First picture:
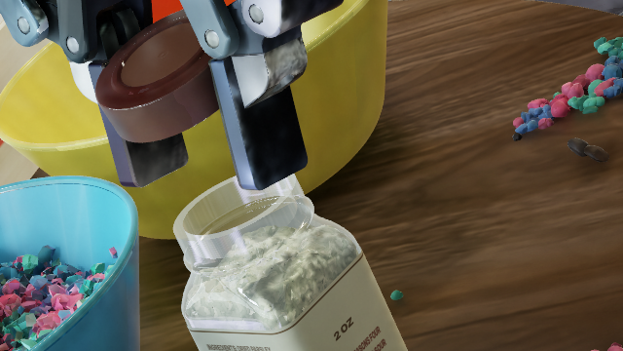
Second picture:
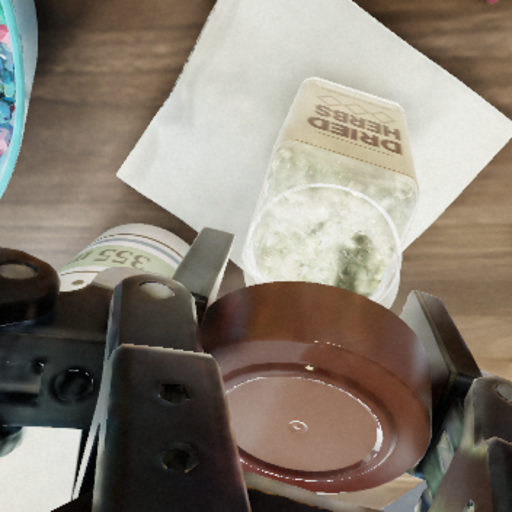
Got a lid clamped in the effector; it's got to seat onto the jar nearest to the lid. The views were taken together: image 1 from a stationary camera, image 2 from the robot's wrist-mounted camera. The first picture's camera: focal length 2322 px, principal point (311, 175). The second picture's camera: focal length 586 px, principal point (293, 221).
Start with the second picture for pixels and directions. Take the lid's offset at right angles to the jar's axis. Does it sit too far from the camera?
No.

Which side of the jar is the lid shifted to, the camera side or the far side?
The camera side, 3 mm.

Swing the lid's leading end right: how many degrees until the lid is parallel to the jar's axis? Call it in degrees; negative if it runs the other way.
-1

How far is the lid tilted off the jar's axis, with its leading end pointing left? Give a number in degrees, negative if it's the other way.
-1

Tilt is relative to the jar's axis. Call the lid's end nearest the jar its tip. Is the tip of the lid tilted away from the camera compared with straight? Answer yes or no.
no

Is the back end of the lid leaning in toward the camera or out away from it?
away

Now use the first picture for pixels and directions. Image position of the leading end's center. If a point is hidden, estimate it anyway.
(185, 89)

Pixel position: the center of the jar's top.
(234, 203)

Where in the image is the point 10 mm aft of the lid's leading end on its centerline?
(167, 61)

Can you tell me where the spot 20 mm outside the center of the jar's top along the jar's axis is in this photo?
(205, 143)

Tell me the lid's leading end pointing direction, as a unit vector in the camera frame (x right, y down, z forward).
[0.47, 0.73, 0.49]

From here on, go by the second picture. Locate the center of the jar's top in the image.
(320, 276)

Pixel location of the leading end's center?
(306, 368)

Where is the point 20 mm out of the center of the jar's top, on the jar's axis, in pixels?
(313, 327)

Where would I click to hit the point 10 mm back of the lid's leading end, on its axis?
(299, 414)

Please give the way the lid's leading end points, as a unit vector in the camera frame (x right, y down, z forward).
[0.14, -0.60, 0.79]

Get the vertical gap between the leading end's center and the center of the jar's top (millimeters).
36

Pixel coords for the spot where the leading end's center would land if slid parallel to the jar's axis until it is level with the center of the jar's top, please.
(321, 267)

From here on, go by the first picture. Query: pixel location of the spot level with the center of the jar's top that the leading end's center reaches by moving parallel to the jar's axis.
(238, 198)
